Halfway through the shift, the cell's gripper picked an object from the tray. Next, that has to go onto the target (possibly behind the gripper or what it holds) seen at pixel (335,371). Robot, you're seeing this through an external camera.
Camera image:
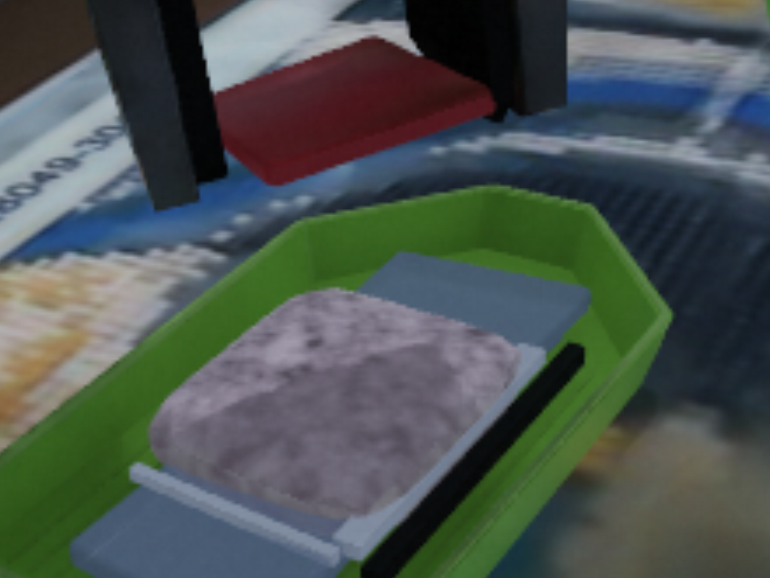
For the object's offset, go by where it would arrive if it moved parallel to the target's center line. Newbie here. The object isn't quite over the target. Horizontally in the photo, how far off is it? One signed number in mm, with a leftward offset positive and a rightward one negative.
-0.8 mm
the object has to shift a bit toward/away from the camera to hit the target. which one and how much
away, 2.0 mm
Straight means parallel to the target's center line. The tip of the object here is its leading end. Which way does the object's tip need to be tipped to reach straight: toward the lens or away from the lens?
Away from the lens, by 3°.
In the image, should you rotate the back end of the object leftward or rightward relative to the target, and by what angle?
Rightward, 5°
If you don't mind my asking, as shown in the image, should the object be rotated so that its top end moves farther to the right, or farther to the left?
Its top end should move 5° farther to the right.
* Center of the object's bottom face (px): (330, 115)
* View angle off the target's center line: 55°
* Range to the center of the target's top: 14.2 cm
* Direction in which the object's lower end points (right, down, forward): [0.21, 0.85, 0.48]
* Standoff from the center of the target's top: 30.6 mm
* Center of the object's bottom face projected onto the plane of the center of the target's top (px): (343, 382)
